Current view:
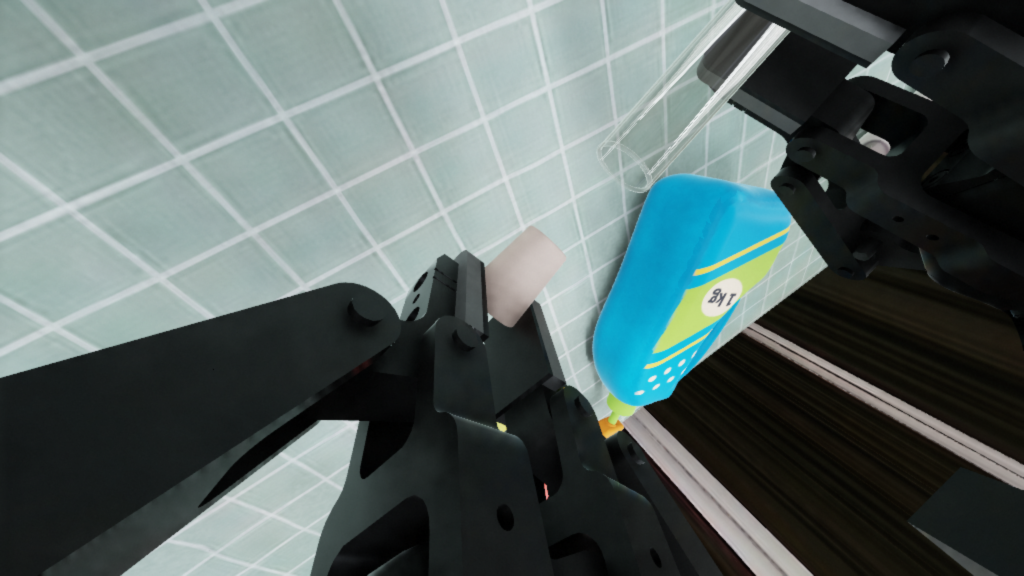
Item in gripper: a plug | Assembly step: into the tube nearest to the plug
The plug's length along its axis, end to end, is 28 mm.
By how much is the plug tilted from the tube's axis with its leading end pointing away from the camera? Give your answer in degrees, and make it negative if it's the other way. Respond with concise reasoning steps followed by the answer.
If it were straight, the plug would be seen about 82° from end-on
It's seen about 84° from end-on
Its rear end leans 84 - 82 = 2° away from the camera, so its leading end points toward the camera
Answer: -2
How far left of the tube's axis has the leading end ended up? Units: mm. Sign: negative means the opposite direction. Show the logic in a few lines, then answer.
Leading end at [548, 241], tube at [621, 169]
Gap along the axis ≈ 29.2 mm
Pushed straight in, it lands at [613, 169]
Its miss has a component of 6.4 px left
Scale that way ≈ 3.35 px/mm
Offset = 6.4 / 3.35 = 1.9 mm
Answer: 1.9
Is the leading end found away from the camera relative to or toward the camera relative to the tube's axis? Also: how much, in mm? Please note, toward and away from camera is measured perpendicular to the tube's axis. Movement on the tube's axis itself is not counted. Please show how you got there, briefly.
Leading end at [548, 241], tube at [621, 169]
Gap along the axis ≈ 29.2 mm
Pushed straight in, it lands at [613, 169]
Its miss has a component of 5.7 px away from the camera
Scale that way ≈ 1.51 px/mm
Offset = 5.7 / 1.51 = 3.8 mm
Answer: 3.8 mm away
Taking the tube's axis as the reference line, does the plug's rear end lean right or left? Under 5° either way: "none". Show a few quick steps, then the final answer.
Leading end at [548, 241]
20 mm back along its center line: [505, 289]
If it were straight, that would be at [505, 289]
The difference has a component of 1.1 px left
At about 3.2 px/mm, that's 1.1 / 3.2 = 0.3 mm
Its rear end leans asin(0.3 / 20) = 1° that way, so its leading end points right
Answer: none
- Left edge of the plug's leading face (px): [530, 224]
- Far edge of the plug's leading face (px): [547, 243]
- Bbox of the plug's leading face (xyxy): [530, 224, 567, 258]
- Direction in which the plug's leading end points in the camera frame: [0.68, -0.73, -0.08]
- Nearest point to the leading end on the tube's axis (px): [554, 244]
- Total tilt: 2°
